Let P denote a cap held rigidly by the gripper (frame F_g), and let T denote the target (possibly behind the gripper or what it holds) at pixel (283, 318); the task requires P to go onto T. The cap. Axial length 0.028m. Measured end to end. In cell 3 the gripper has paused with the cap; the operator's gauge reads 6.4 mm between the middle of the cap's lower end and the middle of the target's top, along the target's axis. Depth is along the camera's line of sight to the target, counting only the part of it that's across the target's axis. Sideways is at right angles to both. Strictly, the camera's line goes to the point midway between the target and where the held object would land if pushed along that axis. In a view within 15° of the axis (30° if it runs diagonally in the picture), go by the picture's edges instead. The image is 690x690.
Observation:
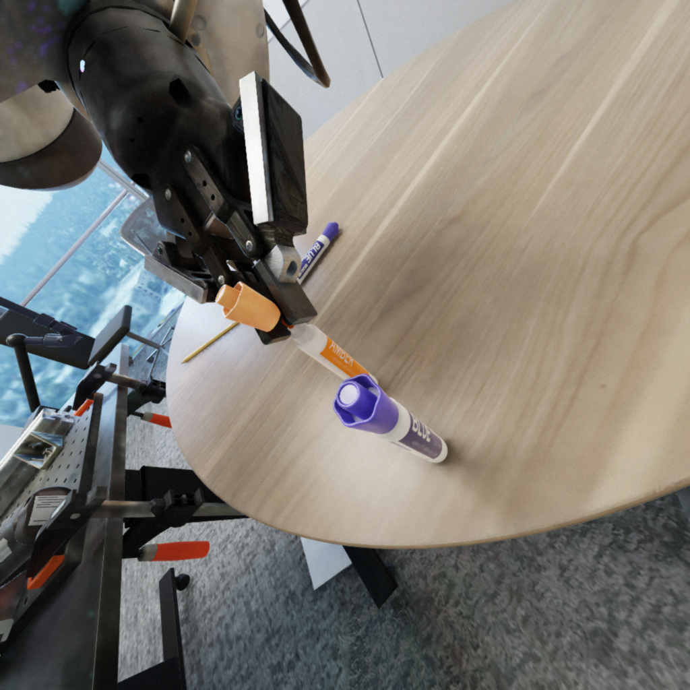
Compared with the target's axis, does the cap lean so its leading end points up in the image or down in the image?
up
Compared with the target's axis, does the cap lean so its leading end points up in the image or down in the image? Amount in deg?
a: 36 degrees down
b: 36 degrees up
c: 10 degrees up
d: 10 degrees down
c
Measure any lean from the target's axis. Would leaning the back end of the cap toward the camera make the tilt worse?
No
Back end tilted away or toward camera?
away
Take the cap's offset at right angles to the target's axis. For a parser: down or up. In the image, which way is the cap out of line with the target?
down
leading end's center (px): (272, 318)
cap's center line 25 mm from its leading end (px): (227, 296)
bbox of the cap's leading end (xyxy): [264, 305, 281, 332]
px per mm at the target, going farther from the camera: 1.0
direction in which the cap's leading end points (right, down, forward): [0.67, 0.35, 0.65]
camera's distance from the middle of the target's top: 14.7 cm
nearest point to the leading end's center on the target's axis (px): (275, 312)
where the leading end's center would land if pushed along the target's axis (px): (280, 324)
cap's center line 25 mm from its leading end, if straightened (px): (234, 290)
